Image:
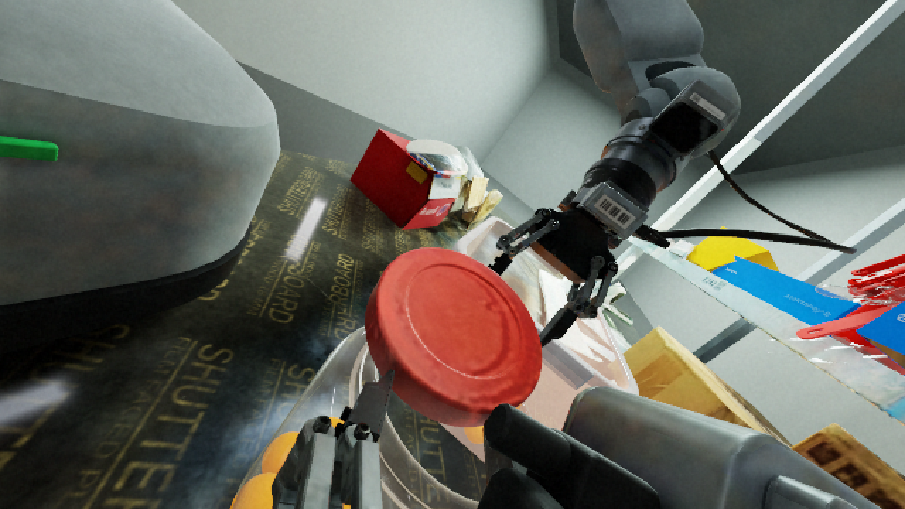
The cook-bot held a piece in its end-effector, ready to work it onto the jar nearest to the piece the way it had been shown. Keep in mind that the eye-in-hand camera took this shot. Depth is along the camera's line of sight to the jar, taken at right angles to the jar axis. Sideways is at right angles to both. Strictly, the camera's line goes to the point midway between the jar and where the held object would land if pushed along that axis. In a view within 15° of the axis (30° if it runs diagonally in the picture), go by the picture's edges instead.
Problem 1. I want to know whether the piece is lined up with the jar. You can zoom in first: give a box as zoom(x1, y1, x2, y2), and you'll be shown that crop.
zoom(230, 89, 650, 509)
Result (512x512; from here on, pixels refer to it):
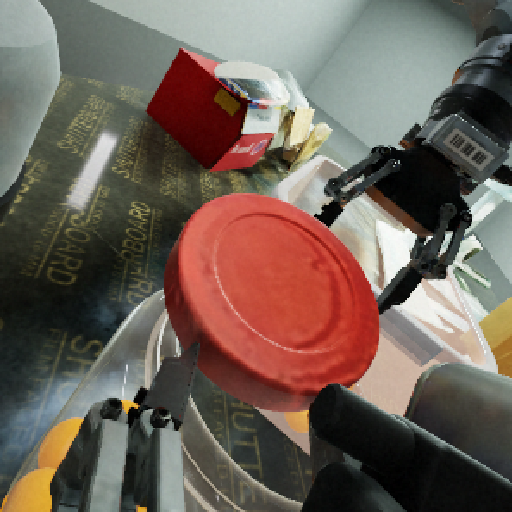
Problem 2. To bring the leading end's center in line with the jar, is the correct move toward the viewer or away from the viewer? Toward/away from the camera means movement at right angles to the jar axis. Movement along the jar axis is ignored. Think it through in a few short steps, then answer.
Leading end at [270, 294], jar at [281, 366]
Gap along the axis ≈ 21.1 mm
Pushed straight on, it lands at [250, 316]
Its miss has a component of 11.3 px away from the viewer
Scale that way ≈ 1.03 px/mm
Offset = 11.3 / 1.03 = 11.0 mm
Answer: Toward
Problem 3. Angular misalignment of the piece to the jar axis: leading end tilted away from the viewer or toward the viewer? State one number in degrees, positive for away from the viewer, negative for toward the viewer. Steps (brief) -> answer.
Leading end at [270, 294]
20 mm back along its center line: [286, 276]
If it were straight, that would be at [290, 272]
The difference has a component of 4.4 px toward the viewer
At about 0.8 px/mm, that's 4.4 / 0.8 = 5.5 mm
Its back end leans asin(5.5 / 20) = 16° that way, so its leading end points away from the viewer
Answer: 16
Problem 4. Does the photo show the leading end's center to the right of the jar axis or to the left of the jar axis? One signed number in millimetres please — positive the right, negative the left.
-33.1
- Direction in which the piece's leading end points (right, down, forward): [-0.46, 0.67, 0.58]
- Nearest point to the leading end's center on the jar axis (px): [304, 344]
